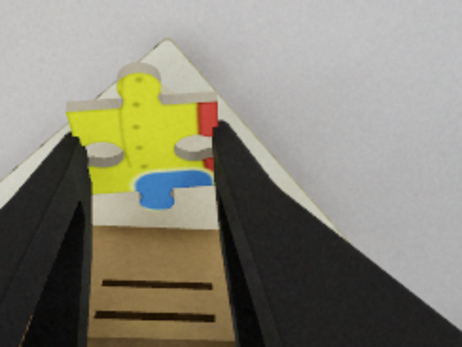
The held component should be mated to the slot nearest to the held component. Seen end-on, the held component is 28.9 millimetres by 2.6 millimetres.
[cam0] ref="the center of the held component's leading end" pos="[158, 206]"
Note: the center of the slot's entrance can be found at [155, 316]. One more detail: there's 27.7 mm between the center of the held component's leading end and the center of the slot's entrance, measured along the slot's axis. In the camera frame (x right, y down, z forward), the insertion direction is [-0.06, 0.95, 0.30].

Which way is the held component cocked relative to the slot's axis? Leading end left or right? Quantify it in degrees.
right, 6°

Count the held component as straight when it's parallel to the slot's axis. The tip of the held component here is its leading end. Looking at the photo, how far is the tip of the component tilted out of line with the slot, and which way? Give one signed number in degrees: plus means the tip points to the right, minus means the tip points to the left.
6°

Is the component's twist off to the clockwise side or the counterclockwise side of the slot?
counterclockwise

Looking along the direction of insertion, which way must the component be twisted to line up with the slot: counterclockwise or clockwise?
clockwise

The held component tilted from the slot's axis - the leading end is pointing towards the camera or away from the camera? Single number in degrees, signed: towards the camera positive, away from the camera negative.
-34

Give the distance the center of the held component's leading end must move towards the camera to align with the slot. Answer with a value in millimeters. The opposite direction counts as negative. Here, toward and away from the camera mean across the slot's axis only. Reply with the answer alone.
3.8
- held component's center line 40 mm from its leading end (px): [140, 95]
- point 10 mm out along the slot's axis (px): [156, 280]
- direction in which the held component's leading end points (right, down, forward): [0.02, 0.62, 0.78]
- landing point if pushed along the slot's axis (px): [154, 307]
